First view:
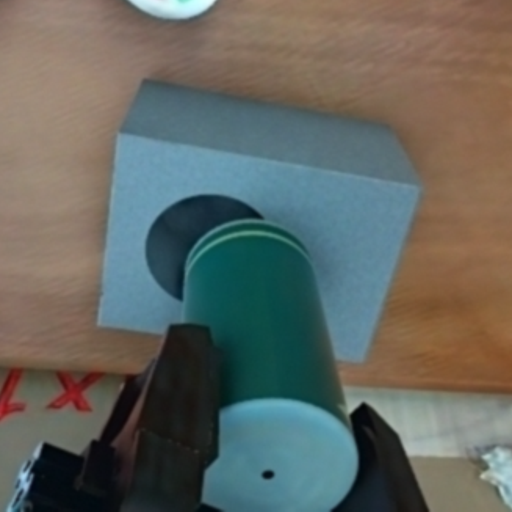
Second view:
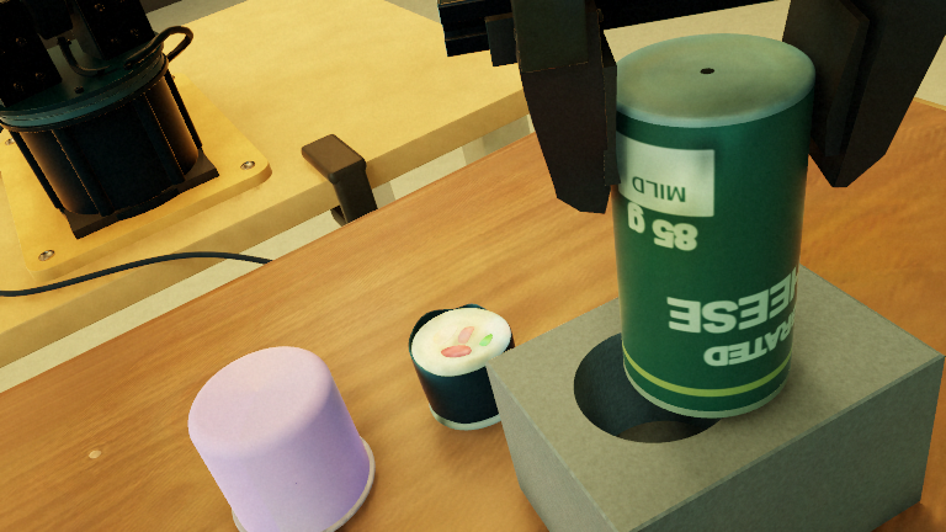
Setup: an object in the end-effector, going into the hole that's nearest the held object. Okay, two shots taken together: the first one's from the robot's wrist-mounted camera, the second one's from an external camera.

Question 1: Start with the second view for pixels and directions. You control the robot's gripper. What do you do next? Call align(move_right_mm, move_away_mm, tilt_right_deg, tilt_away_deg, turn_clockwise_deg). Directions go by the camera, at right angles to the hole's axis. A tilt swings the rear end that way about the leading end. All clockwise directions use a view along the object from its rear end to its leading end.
align(-12.8, -3.7, -3, -1, 0)
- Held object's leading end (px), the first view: (249, 274)
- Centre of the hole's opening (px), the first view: (211, 253)
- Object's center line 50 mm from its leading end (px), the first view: (259, 385)
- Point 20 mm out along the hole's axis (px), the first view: (208, 289)
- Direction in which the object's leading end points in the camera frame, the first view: [-0.07, -0.49, 0.87]
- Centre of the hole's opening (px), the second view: (653, 380)
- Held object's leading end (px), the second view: (704, 360)
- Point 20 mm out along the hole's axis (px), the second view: (647, 320)
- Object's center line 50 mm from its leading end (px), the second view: (705, 189)
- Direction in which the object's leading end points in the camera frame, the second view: [0.16, 0.80, 0.58]
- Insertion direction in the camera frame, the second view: [0.21, 0.79, 0.58]
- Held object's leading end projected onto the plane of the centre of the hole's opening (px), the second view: (705, 366)
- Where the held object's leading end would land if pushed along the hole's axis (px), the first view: (249, 270)
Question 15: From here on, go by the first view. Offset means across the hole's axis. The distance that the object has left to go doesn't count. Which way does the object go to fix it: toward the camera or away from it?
Toward the camera, 5.6 mm.
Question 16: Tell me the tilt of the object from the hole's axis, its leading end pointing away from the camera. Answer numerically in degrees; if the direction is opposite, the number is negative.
-1
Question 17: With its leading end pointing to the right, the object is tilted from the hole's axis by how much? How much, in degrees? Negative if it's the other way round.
-2
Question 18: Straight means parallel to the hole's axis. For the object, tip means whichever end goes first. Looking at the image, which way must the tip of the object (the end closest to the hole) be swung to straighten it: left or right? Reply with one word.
right
